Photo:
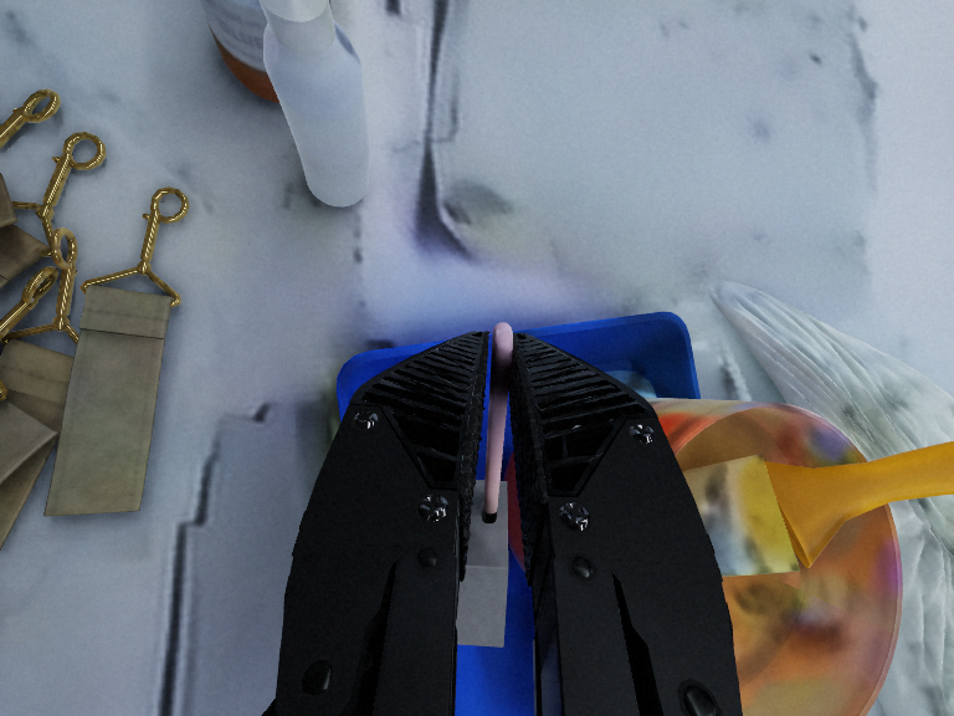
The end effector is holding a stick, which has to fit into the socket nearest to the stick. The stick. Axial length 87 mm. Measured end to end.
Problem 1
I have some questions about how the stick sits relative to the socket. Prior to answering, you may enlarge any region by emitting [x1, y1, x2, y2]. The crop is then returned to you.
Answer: [420, 410, 570, 560]
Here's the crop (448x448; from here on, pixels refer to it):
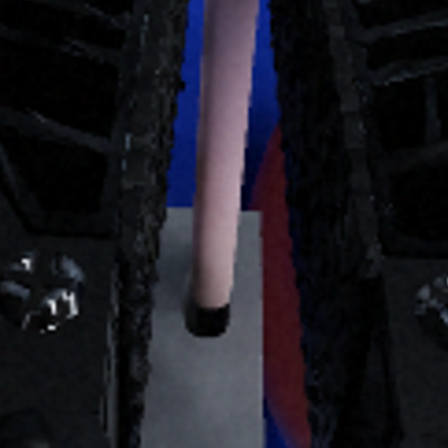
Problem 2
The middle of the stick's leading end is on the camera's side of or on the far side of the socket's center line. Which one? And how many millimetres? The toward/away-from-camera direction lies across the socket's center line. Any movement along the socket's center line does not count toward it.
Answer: 1.6 mm to the far side
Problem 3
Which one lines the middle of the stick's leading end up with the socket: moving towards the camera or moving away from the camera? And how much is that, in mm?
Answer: 1.6 mm towards
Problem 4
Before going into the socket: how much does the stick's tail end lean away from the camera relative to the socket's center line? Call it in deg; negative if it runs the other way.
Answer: -12
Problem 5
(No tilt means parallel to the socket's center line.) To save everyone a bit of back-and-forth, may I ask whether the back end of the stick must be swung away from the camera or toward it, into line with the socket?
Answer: Away
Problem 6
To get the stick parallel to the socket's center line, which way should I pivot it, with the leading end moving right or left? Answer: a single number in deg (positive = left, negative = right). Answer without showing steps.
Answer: -1
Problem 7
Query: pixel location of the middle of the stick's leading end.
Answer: (210, 274)
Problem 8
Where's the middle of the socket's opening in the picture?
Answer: (206, 299)
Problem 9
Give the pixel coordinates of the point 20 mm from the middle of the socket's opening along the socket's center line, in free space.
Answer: (209, 191)
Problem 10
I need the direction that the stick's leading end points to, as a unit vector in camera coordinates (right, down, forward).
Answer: [-0.02, 0.78, 0.63]
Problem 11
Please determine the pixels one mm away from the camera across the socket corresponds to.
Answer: 5.7
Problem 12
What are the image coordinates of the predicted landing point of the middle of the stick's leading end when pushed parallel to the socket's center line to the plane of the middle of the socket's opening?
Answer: (210, 291)
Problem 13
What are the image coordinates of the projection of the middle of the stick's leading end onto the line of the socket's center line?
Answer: (207, 283)
